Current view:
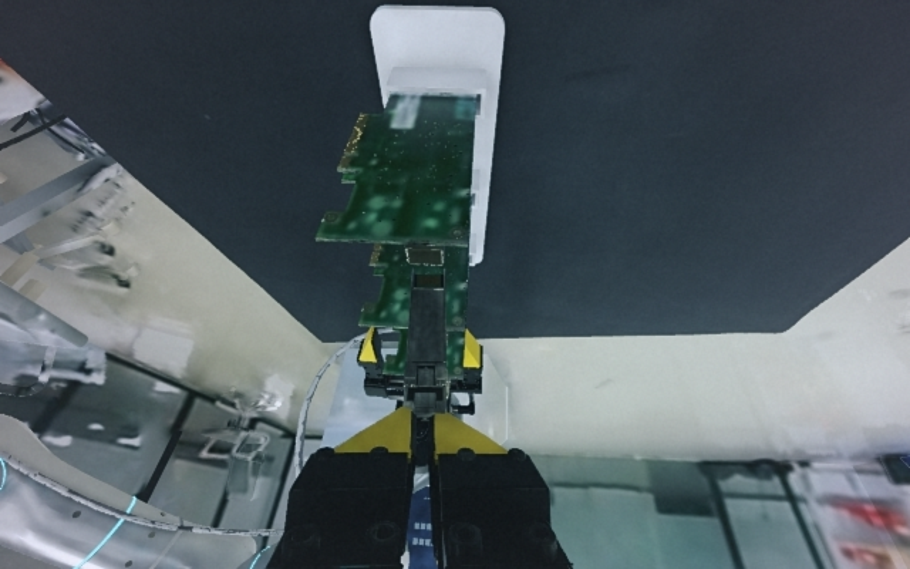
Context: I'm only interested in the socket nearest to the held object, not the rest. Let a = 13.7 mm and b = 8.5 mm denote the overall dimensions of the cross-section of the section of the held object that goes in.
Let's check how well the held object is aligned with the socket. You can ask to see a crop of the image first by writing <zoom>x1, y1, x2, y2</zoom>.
<zoom>320, 200, 540, 420</zoom>
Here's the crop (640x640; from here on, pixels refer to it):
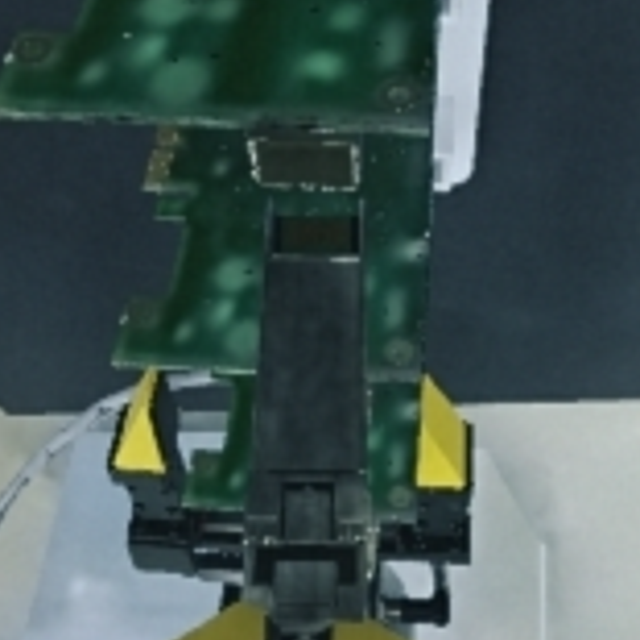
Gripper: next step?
Swing the held object's rear end 5 degrees to the left, pivoting on its leading end. Twist it 3 degrees anticlockwise, as seen from its rear end. Shift the held object 2.7 mm to the left. Then push it straight in.
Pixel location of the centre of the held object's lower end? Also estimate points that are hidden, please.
(317, 210)
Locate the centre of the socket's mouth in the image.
(304, 164)
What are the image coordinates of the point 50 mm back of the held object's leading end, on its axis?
(306, 575)
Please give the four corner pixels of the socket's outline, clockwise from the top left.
(252, 140), (351, 144), (354, 187), (260, 183)
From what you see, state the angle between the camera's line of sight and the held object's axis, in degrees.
54 degrees
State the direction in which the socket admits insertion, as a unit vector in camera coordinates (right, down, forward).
[0.07, -0.82, 0.57]
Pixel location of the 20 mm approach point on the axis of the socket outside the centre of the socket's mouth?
(286, 281)
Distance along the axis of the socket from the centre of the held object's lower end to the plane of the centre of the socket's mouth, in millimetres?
7.9 mm
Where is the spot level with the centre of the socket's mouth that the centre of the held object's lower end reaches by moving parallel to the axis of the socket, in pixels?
(323, 166)
